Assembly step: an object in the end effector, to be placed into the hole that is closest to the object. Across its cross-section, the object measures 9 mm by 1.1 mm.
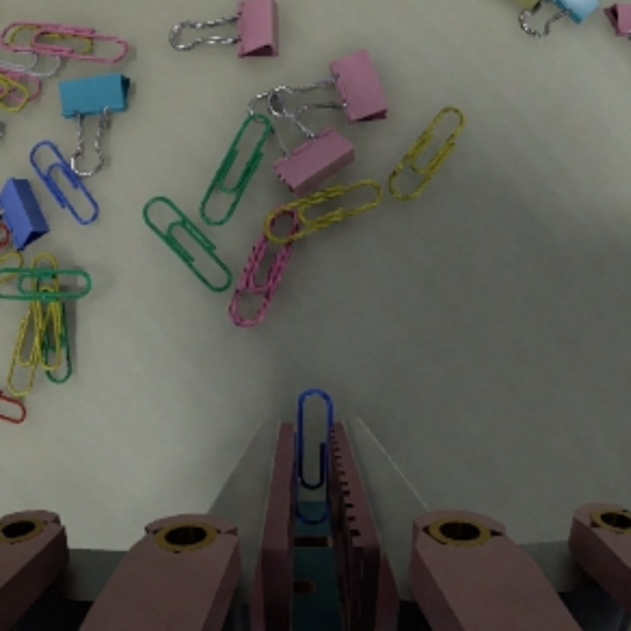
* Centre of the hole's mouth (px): [302, 541]
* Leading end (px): [311, 524]
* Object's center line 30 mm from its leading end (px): [311, 404]
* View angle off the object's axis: 55.5 degrees
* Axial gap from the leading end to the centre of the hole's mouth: 4.6 mm
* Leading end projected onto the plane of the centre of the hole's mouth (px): [311, 541]
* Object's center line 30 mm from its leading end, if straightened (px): [312, 398]

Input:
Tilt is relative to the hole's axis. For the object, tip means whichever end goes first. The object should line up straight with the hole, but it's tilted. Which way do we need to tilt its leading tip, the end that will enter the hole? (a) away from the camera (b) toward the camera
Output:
b

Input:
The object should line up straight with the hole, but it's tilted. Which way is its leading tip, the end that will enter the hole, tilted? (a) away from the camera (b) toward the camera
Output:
a

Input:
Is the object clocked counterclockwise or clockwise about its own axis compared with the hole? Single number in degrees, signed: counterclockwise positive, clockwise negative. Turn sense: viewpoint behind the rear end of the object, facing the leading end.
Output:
-7.5

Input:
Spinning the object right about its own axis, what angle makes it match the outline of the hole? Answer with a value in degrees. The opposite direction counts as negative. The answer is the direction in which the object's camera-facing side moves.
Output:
7.5
